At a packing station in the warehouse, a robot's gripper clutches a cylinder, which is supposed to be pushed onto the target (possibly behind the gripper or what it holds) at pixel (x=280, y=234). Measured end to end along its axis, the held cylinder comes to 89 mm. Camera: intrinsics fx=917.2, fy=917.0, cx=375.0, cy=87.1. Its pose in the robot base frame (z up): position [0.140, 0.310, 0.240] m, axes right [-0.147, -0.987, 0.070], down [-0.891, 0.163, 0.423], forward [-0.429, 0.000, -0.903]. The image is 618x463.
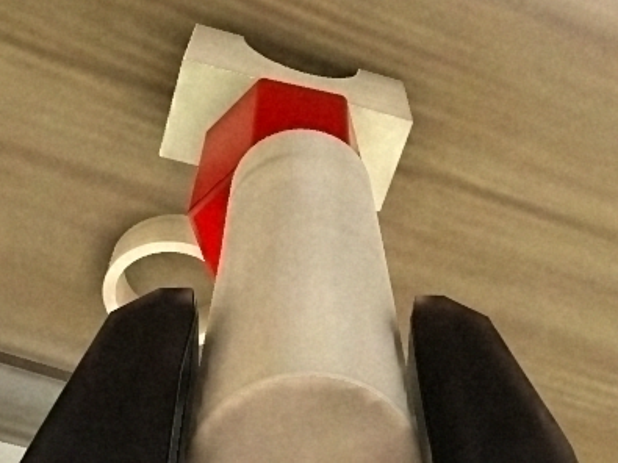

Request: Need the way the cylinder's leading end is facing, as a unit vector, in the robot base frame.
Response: [-0.15, 0.03, -0.99]
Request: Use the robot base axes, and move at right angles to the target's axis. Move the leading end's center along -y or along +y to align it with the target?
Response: +y
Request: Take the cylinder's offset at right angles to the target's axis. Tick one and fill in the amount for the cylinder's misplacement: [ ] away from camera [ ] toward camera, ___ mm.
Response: Toward camera, 13.9 mm
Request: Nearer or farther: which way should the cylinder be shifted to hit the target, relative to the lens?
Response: Farther
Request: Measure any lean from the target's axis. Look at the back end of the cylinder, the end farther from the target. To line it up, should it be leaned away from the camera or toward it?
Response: Away
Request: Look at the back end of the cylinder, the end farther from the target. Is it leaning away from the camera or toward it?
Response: Toward it
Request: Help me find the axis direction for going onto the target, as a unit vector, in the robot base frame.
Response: [0.00, 0.00, -1.00]
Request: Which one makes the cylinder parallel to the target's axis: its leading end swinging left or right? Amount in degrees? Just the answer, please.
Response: 0°
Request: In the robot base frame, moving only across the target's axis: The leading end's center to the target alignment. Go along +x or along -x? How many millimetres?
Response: 12.7 mm -x
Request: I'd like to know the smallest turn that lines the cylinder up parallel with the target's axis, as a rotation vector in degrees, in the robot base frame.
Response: [-1, -9, 0]
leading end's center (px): [301, 192]
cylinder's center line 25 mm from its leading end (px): [300, 244]
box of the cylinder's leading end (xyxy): [231, 127, 371, 254]
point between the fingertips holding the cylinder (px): [302, 348]
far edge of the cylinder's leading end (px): [299, 255]
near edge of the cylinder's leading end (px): [303, 126]
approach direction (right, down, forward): [-0.07, -0.42, 0.90]
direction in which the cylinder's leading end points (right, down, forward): [-0.07, -0.28, 0.96]
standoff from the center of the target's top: 4.8 mm
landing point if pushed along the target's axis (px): [301, 180]
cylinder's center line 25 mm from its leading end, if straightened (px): [301, 262]
